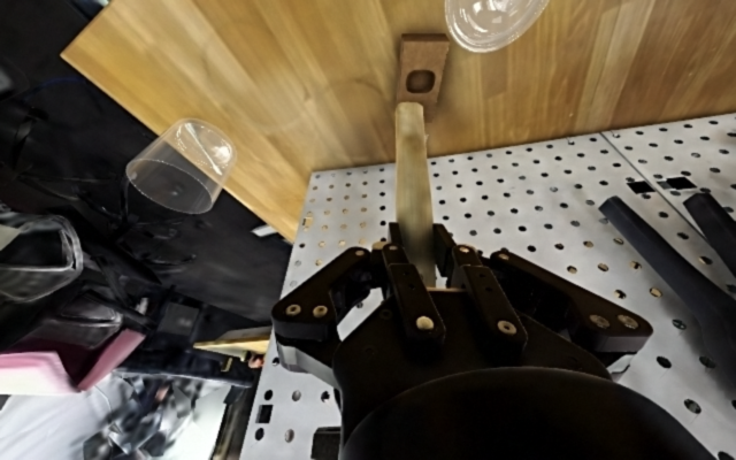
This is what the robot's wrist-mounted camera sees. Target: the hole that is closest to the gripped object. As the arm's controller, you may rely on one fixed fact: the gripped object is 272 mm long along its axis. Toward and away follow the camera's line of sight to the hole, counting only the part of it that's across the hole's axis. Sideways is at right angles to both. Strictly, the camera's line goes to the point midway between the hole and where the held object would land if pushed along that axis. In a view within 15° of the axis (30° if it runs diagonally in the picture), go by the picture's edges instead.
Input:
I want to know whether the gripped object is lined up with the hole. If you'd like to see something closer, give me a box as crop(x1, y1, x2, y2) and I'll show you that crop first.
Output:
crop(330, 20, 490, 180)
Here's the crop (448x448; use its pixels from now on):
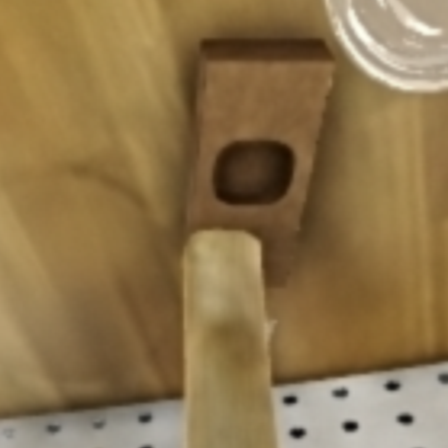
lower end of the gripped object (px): (220, 252)
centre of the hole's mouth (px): (252, 174)
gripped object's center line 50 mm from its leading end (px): (225, 351)
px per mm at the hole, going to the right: 2.8
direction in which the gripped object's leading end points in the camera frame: [0.05, -0.89, 0.46]
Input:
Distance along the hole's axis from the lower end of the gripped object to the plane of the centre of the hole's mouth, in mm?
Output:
Unclear from this far: about 17 to 48 mm. A closer look would settle it.
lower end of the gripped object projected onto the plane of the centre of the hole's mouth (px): (214, 213)
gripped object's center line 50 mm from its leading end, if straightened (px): (233, 327)
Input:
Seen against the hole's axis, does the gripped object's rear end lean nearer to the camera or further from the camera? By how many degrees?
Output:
further, 9°
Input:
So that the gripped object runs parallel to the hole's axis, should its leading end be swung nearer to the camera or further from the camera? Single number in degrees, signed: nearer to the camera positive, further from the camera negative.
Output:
-9
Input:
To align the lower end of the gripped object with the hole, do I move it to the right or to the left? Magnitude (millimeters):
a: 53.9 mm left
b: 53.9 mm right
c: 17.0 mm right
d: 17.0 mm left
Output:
c
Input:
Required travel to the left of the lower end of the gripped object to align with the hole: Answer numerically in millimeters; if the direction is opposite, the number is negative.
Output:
-17.0
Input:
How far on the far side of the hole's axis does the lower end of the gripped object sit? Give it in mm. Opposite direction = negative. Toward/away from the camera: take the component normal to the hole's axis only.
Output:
8.8
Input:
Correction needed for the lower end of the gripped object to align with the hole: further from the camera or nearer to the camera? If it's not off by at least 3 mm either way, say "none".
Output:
nearer
